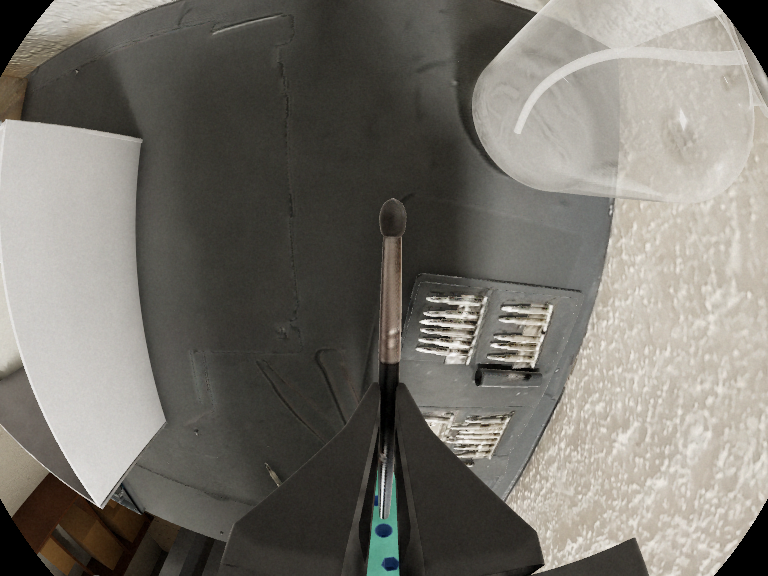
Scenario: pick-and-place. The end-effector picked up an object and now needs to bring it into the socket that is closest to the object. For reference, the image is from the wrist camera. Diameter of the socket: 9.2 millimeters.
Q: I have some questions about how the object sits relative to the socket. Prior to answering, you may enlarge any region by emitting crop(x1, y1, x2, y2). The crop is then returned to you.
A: crop(340, 460, 440, 560)
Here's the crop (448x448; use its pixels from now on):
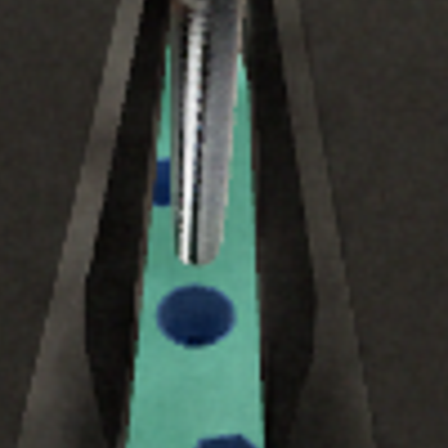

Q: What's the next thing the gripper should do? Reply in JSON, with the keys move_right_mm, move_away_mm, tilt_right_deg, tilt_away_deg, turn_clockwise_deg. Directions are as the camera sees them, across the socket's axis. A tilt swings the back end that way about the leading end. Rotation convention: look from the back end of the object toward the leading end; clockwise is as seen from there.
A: {"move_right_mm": 0.1, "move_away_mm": 2.5, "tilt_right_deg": 0, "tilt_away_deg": -1, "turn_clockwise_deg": 0}
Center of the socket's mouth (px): (195, 315)
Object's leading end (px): (196, 256)
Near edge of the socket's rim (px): (194, 345)
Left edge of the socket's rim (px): (159, 314)
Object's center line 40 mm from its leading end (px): (204, 51)
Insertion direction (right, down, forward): [-0.01, 0.96, 0.27]
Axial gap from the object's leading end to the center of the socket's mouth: 20 mm
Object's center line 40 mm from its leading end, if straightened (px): (201, 56)
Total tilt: 1 deg
